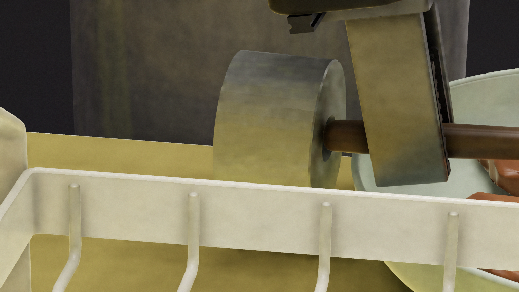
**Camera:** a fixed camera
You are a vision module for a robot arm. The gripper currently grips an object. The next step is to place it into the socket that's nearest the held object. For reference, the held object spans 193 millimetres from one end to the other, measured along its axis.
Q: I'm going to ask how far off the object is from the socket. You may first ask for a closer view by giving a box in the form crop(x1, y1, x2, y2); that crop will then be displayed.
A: crop(270, 50, 480, 260)
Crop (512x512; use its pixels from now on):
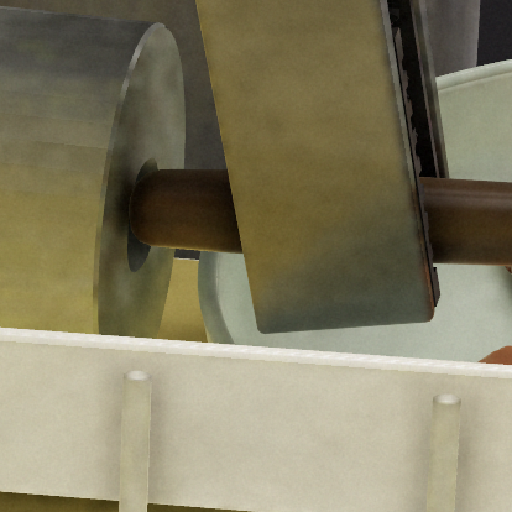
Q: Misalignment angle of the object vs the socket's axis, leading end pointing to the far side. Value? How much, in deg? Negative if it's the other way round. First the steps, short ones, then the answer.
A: If it were straight, the object would be seen about 78° from end-on
It's seen about 77° from end-on
Its tail end leans 78 - 77 = 1° to the near side, so its leading end points to the far side
Answer: 1
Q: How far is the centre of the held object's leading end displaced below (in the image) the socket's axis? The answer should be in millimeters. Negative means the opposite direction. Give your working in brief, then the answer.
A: Leading end at (133, 207), socket at (143, 214)
Gap along the axis ≈ 0.5 mm
Pushed straight in, it lands at (129, 206)
Its miss has a component of 6.4 px toward the top of the picture
Scale that way ≈ 7.3 px/mm
Offset = 6.4 / 7.3 = 0.9 mm
Answer: -0.9
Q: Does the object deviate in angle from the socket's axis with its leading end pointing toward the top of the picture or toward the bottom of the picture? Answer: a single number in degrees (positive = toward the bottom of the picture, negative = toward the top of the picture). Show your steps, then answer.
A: Leading end at (133, 207)
30 mm back along its center line: (351, 215)
If it were straight, that would be at (351, 232)
The difference has a component of 17.4 px toward the top of the picture
At about 7.45 px/mm, that's 17.4 / 7.45 = 2.3 mm
Its tail end leans asin(2.3 / 30) = 4° that way, so its leading end points toward the bottom of the picture
Answer: 4
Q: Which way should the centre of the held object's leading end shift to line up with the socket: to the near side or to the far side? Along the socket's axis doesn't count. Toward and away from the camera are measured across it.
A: far side
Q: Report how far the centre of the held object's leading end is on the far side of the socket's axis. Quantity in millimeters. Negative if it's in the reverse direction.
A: -9.5
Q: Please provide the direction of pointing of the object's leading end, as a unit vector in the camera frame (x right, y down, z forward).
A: [-0.97, -0.04, 0.25]
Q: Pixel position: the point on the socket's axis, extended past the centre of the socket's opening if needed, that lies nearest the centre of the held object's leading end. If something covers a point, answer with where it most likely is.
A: (146, 215)
